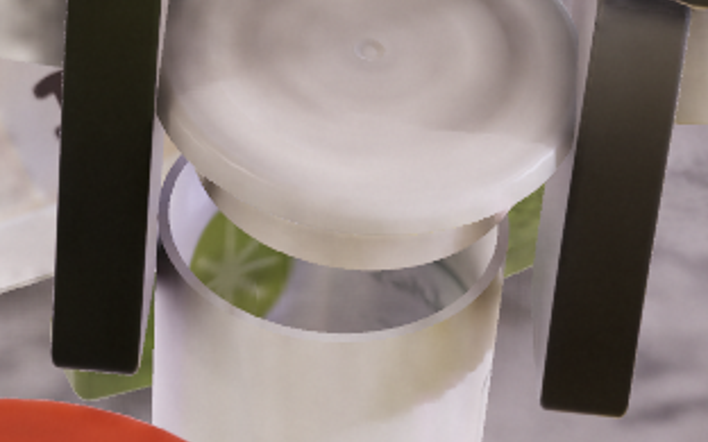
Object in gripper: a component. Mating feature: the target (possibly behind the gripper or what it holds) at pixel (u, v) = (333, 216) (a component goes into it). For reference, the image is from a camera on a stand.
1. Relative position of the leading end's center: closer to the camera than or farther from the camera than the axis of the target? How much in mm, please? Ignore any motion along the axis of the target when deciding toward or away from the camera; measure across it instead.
3.0 mm closer
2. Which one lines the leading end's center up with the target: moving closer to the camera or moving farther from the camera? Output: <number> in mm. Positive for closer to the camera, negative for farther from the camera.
-3.0
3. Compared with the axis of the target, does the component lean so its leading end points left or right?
Left
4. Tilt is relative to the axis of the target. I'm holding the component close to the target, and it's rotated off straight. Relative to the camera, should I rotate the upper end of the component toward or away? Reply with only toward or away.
away
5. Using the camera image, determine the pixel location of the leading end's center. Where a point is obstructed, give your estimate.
(357, 145)
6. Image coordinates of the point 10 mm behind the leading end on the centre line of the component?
(368, 57)
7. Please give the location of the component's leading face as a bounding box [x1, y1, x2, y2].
[189, 30, 524, 269]
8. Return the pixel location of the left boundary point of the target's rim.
(167, 203)
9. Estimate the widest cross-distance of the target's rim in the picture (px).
330
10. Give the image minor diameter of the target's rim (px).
223
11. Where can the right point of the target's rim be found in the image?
(499, 229)
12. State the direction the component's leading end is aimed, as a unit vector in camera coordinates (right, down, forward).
[-0.05, 0.71, 0.70]
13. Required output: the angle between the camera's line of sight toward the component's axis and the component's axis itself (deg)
44.7
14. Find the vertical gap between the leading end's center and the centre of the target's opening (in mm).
11.0
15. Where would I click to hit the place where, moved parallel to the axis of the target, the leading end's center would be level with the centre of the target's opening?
(349, 242)
